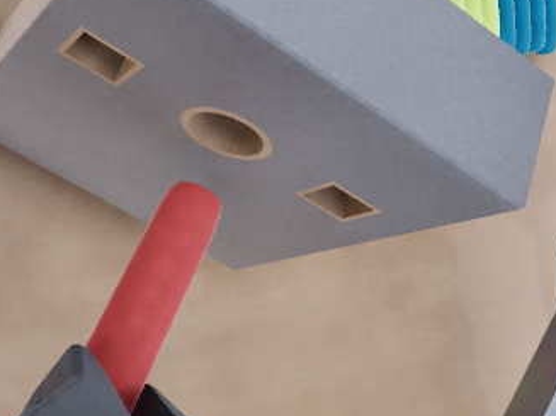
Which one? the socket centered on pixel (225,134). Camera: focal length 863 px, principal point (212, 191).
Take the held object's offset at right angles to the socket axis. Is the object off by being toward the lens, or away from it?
Away from the lens, 11 mm.

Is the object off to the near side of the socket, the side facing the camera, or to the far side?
far

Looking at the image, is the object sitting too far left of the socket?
Yes

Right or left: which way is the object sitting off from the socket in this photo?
left

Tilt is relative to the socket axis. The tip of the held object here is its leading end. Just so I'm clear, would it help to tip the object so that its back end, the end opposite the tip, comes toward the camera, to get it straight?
No

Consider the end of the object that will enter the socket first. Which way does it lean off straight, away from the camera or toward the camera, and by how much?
Away from the camera, 3°

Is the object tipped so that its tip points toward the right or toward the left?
Its tip points toward the right.

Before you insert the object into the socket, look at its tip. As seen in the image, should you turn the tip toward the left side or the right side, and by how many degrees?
The left side, 4 degrees
